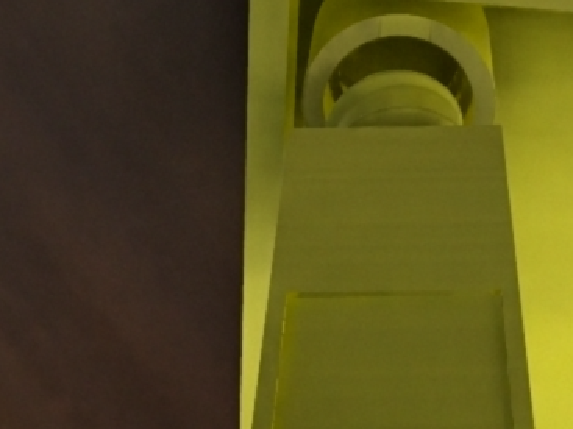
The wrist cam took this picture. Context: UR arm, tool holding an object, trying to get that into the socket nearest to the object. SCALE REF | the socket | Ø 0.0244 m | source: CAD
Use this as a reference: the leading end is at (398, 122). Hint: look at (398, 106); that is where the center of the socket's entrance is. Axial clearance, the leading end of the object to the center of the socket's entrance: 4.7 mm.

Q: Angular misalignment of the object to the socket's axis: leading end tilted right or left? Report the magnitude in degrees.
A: 1° left
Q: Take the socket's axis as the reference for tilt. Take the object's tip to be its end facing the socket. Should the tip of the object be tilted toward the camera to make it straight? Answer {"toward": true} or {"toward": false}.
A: {"toward": false}
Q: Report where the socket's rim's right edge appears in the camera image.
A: (474, 109)
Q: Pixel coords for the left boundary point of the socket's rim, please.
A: (323, 104)
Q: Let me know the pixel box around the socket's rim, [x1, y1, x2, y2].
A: [323, 35, 474, 173]
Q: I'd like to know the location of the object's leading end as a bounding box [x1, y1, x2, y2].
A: [335, 66, 462, 175]
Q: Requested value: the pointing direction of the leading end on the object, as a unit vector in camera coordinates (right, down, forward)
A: [0.01, -0.65, 0.76]
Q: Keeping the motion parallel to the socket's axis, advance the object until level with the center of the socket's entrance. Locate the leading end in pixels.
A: (399, 109)
